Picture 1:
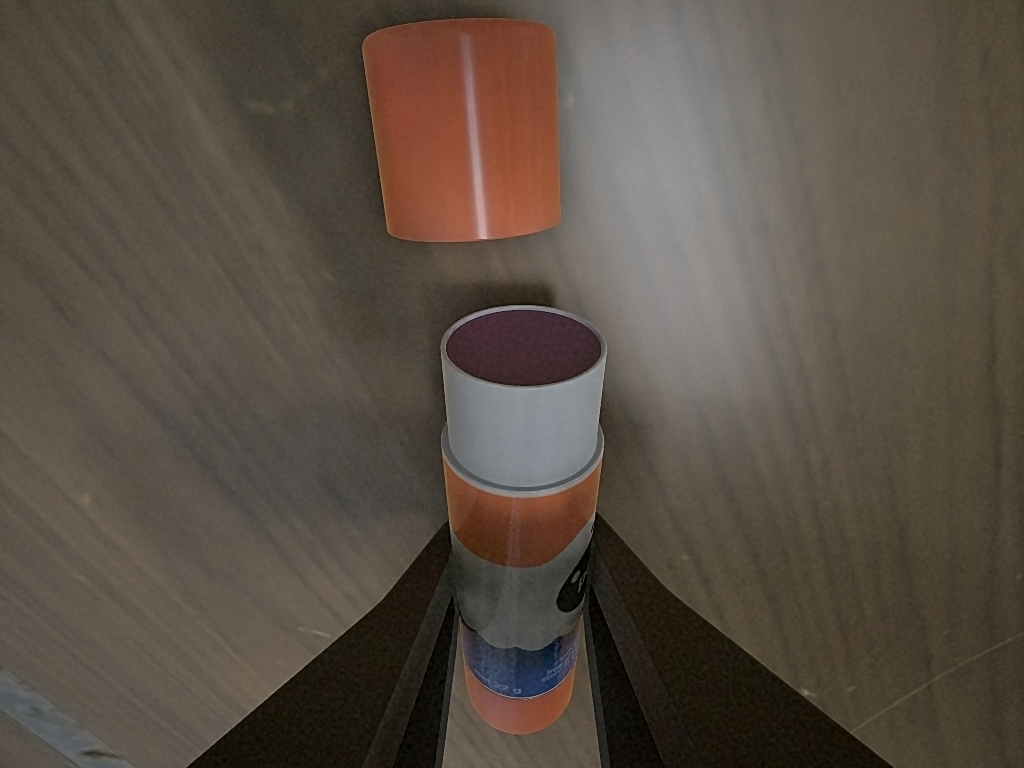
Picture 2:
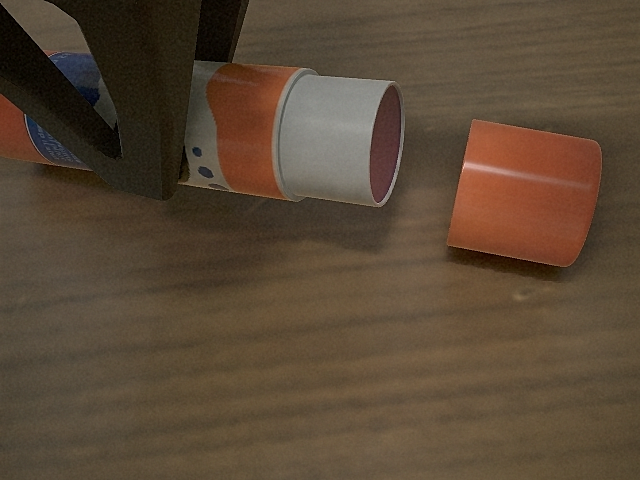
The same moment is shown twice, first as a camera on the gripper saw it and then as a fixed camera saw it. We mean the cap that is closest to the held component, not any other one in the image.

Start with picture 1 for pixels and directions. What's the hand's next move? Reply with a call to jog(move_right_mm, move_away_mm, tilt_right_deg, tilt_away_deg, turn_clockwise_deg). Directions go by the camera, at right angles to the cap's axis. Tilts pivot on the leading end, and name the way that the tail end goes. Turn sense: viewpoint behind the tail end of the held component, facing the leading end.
jog(-6.3, 14.6, 3, -8, 0)
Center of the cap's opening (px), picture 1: (474, 223)
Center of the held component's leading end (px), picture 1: (523, 340)
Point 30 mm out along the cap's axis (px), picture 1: (488, 391)
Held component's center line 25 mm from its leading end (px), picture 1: (522, 466)
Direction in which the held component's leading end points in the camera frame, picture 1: [0.00, -0.82, -0.57]
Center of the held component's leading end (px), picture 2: (388, 145)
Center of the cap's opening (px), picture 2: (459, 182)
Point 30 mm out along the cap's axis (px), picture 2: (325, 158)
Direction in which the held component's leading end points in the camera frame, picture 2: [0.93, 0.16, -0.34]
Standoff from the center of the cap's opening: 14.6 mm
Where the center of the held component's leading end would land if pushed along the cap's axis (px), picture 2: (463, 158)
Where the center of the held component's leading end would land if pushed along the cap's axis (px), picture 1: (518, 240)
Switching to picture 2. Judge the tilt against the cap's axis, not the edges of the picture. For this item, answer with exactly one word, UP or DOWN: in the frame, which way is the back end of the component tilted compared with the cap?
DOWN
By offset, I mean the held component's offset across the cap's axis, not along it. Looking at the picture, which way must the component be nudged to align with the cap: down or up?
Down
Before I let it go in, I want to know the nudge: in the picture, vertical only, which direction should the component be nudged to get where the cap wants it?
Down
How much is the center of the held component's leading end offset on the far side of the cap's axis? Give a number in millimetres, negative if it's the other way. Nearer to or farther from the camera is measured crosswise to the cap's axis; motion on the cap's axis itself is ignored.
-15.1
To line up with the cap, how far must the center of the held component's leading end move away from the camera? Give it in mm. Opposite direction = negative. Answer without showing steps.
15.1
